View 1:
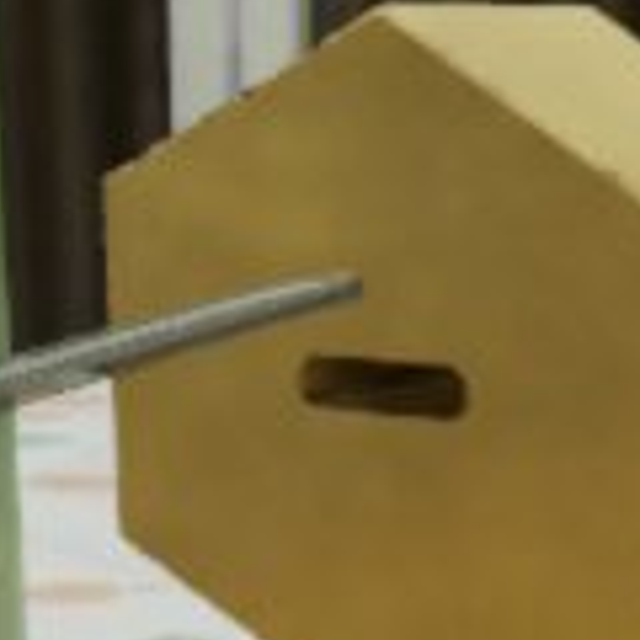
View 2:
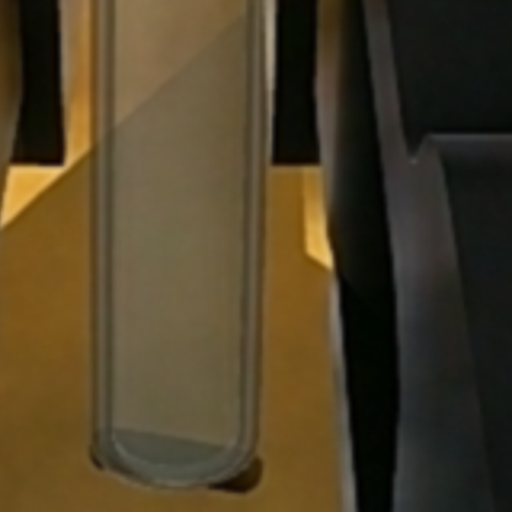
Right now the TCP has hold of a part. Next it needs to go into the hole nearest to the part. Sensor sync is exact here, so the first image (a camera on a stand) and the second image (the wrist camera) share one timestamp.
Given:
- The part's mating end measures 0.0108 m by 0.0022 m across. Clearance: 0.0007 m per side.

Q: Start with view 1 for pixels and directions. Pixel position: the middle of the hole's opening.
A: x=382, y=387
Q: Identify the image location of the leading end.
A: x=315, y=290
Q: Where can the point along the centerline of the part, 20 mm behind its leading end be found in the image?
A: x=155, y=345
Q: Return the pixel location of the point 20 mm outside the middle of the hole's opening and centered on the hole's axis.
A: x=229, y=426
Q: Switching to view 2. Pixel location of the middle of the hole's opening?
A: x=175, y=459
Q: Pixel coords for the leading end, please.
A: x=175, y=486
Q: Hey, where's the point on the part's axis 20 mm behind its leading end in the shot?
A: x=177, y=254
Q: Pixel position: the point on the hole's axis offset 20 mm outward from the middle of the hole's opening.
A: x=179, y=258
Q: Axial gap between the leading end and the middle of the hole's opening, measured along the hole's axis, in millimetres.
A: 6 mm
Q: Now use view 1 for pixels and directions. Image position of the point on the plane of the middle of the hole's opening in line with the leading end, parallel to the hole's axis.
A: x=362, y=281
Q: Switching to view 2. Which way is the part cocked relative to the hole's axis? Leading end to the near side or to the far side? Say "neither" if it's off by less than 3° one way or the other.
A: Near side
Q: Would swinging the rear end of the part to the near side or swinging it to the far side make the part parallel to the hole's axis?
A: Near side
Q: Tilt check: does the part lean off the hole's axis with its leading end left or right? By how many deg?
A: 0°
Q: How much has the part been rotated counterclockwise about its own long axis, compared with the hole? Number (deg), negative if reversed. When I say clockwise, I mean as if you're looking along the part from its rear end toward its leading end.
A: 12
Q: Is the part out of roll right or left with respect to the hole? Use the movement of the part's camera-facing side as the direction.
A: Right
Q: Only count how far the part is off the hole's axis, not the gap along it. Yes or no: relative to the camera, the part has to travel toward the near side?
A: No
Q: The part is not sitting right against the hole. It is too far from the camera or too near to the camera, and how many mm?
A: Too near to the camera, by 7 mm.
